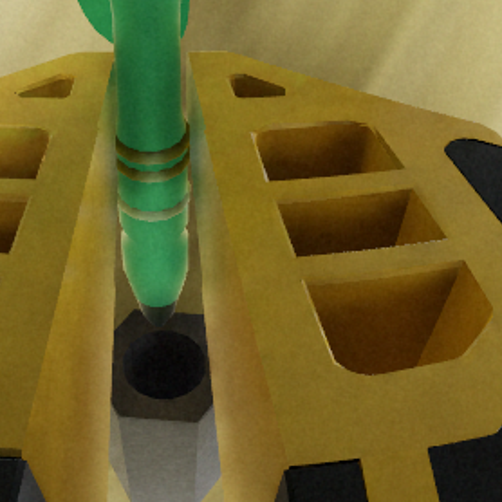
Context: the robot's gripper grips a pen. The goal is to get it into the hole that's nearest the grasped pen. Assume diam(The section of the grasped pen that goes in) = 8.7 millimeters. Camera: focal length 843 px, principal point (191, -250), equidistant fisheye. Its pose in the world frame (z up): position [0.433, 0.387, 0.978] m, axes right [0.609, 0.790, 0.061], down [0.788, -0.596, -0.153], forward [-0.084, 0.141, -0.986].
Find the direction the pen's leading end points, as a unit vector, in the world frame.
[0.73, -0.53, -0.43]
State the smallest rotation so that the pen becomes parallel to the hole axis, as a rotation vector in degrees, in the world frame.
[3, 5, 0]
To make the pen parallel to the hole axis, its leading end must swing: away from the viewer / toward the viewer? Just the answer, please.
away
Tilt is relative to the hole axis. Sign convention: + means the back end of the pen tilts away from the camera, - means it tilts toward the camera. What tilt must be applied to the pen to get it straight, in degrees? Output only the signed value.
-6
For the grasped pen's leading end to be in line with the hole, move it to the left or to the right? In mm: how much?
right, 0.6 mm
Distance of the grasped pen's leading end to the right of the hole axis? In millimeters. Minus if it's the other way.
-0.6
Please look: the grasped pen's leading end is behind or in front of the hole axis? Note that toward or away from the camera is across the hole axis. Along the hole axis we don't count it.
behind
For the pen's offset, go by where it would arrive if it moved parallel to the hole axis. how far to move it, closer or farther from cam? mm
closer, 4.1 mm
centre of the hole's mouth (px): (164, 364)
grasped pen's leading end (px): (158, 323)
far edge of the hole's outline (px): (162, 330)
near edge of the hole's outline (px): (165, 399)
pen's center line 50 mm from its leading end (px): (147, 69)
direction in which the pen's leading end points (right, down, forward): [0.00, 0.96, 0.29]
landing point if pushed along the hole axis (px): (159, 341)
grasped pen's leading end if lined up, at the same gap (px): (163, 346)
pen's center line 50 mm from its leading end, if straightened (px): (151, 98)
